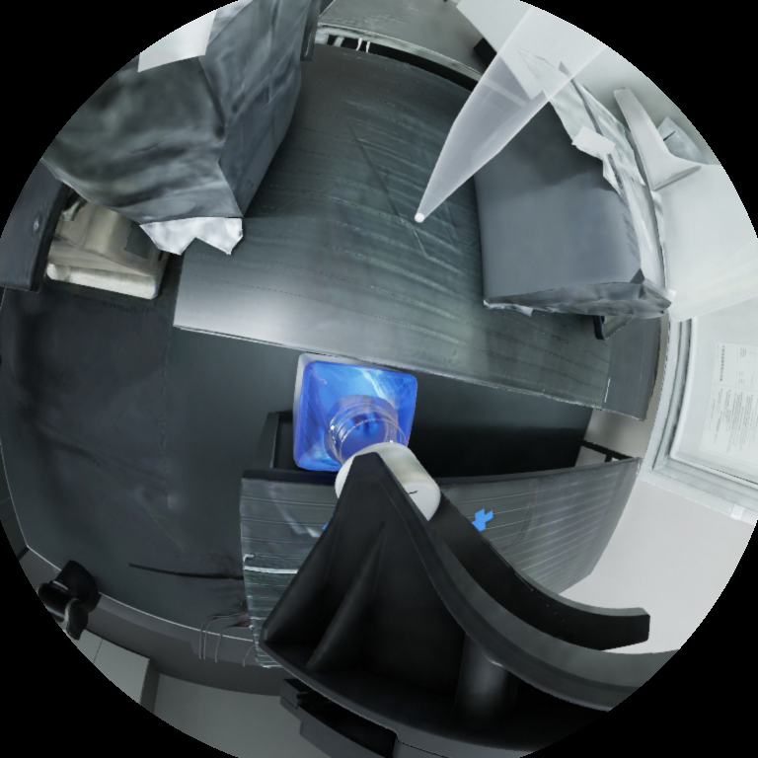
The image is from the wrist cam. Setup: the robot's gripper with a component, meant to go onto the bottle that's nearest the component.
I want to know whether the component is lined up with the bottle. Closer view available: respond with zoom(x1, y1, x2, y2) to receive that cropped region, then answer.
zoom(290, 420, 450, 580)
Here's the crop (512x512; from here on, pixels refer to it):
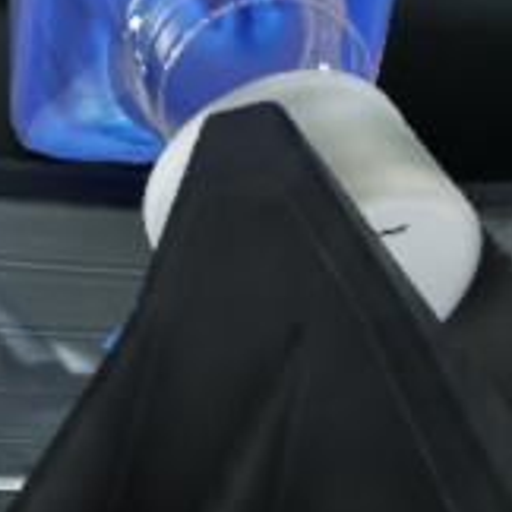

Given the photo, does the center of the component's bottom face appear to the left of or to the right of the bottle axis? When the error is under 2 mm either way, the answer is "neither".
neither

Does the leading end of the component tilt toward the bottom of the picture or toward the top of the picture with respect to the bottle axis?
up

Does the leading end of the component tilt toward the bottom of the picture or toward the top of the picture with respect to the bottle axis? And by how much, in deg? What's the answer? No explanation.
up, 13°

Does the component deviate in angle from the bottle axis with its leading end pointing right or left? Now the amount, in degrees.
left, 6°

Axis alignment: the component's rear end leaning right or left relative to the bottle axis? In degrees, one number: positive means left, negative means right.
-6

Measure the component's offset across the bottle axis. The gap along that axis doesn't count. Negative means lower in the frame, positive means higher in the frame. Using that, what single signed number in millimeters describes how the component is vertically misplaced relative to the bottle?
-12 mm

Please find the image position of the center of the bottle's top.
[268, 98]

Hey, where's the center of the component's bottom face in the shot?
[278, 183]

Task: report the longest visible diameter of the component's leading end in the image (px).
276 px

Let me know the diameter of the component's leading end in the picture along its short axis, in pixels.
188 px

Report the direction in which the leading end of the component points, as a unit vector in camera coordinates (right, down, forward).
[-0.38, -0.35, 0.85]

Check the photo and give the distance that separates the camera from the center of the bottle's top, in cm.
13.2 cm

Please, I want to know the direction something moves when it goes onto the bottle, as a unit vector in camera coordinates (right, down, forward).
[-0.30, -0.13, 0.95]

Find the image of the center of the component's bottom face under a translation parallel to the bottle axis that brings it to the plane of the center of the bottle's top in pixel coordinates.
[268, 168]
